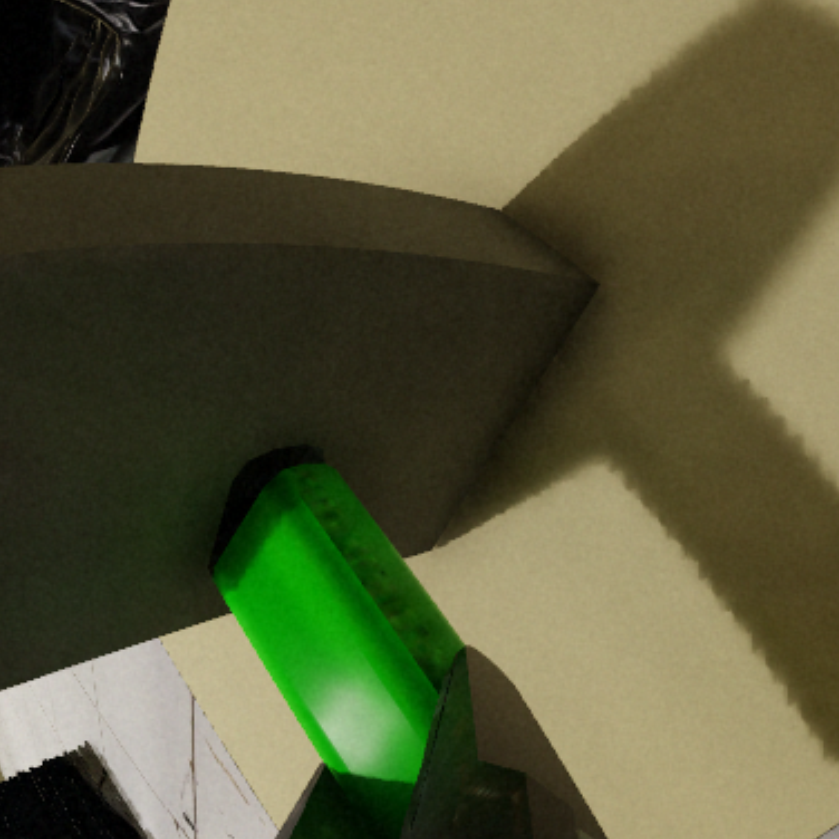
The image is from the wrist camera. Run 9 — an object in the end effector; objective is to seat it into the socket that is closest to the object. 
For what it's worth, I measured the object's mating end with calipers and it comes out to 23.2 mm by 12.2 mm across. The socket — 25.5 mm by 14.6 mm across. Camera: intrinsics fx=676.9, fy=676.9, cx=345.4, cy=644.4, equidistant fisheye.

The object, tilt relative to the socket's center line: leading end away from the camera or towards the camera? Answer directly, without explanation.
Towards

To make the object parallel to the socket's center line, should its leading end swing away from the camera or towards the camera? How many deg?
3° away

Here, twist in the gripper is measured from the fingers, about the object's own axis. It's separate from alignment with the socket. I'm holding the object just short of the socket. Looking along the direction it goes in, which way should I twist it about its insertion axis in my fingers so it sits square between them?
Clockwise

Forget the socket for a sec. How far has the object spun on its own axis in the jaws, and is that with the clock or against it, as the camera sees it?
11 degrees against the clock

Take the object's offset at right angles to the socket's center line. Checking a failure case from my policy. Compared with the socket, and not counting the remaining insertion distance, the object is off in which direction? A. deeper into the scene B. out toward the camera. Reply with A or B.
B

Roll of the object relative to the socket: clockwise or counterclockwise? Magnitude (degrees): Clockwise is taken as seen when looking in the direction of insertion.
13° clockwise

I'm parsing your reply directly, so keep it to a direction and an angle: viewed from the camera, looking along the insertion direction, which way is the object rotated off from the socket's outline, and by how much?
clockwise 13°

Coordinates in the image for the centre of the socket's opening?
(264, 515)

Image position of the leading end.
(272, 525)

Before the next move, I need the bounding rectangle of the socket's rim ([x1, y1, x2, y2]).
[207, 445, 325, 577]

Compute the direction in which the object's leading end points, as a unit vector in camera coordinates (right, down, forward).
[-0.54, -0.80, 0.28]

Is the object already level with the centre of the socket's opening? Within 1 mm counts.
No

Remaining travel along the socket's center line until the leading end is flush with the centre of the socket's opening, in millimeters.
3.3 mm

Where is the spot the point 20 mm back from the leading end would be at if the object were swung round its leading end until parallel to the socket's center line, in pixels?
(352, 641)

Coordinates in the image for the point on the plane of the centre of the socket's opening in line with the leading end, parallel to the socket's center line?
(260, 508)

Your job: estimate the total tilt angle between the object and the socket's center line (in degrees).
3
